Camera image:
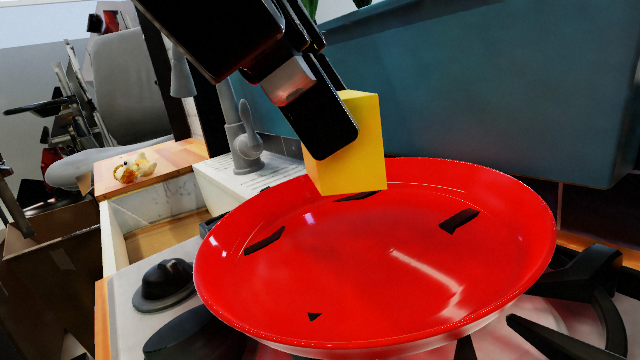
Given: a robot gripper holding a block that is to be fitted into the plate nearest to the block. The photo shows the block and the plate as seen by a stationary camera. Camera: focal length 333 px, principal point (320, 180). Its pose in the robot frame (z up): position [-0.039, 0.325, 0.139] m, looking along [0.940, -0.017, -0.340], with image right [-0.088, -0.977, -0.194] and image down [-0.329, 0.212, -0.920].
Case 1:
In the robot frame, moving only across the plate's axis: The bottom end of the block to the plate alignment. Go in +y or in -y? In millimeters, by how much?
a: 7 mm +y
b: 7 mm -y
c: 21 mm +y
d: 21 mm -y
b

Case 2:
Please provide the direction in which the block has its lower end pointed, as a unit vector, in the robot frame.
[-0.01, 0.04, -1.00]

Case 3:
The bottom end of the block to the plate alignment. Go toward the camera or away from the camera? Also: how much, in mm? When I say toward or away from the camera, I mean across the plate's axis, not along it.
Away, 19 mm

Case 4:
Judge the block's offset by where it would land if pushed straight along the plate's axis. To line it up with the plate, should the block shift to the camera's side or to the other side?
the other side

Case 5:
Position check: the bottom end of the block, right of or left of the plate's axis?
Left

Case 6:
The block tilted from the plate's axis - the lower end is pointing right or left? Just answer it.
Left

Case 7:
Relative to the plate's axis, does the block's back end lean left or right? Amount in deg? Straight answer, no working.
Right, 2.1 degrees

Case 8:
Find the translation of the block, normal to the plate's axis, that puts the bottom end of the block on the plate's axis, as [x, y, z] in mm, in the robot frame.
[17.9, -7.2, 0.0]

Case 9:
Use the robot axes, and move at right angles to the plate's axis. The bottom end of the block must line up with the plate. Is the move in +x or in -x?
+x
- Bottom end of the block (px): (341, 179)
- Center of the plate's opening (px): (358, 212)
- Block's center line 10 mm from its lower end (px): (339, 160)
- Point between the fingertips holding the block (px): (344, 139)
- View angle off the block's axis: 70.1 degrees
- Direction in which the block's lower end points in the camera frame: [0.16, 0.93, 0.33]
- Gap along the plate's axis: 28 mm
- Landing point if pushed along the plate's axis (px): (351, 229)
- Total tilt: 2.2 degrees
